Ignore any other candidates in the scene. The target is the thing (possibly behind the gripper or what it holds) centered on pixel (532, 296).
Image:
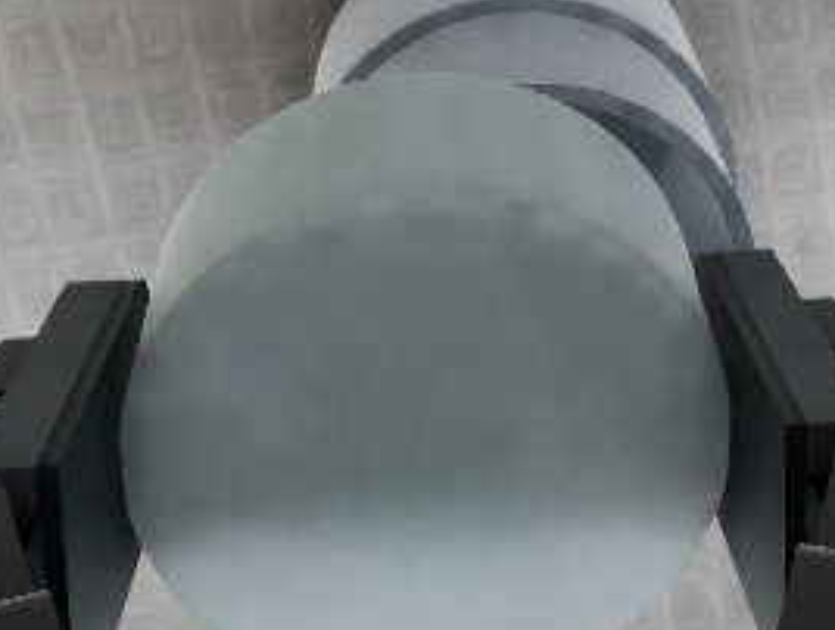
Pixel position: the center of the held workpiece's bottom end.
(426, 312)
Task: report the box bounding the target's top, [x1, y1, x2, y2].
[306, 87, 753, 491]
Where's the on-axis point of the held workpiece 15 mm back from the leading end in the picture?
(428, 411)
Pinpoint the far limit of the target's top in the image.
(544, 494)
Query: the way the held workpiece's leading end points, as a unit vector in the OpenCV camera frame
[-0.07, -0.35, 0.93]
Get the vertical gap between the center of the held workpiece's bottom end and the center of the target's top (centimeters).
0.29
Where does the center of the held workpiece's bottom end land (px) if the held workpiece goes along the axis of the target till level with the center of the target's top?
(426, 297)
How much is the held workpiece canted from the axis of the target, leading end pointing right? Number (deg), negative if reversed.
-0.2
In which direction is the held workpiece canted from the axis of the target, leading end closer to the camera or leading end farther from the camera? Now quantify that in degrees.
4.9° closer
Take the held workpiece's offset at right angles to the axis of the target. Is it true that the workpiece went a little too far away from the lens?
No
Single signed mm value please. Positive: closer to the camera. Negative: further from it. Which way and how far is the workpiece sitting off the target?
0.8
